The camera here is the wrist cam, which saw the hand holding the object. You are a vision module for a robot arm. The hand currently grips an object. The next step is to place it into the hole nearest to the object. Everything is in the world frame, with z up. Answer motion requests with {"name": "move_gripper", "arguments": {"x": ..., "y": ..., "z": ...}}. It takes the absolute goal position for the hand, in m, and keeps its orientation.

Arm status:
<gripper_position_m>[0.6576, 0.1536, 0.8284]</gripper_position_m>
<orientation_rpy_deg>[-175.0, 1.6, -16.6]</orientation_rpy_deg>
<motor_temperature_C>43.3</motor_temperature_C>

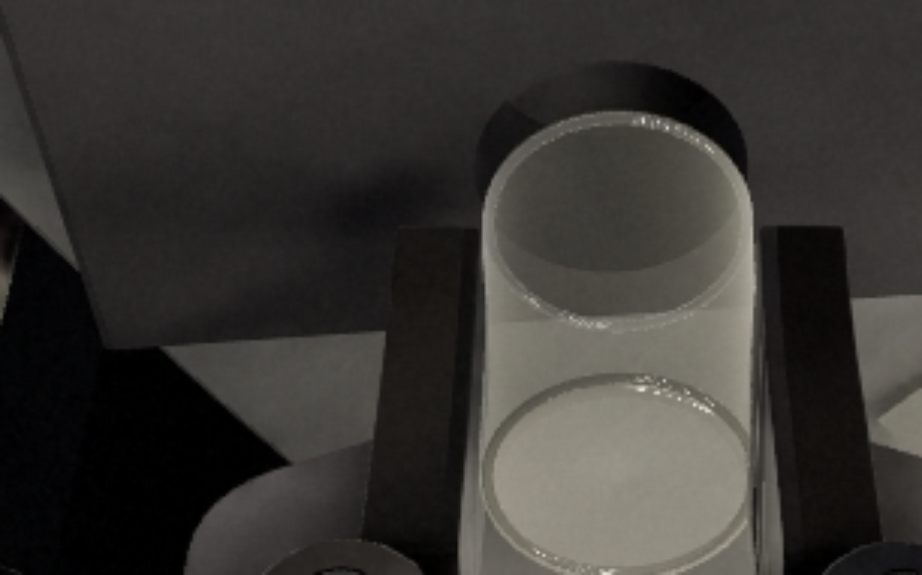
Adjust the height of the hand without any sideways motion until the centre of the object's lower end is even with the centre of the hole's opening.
{"name": "move_gripper", "arguments": {"x": 0.6576, "y": 0.1536, "z": 0.8217}}
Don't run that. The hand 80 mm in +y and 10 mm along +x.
{"name": "move_gripper", "arguments": {"x": 0.6676, "y": 0.2336, "z": 0.8284}}
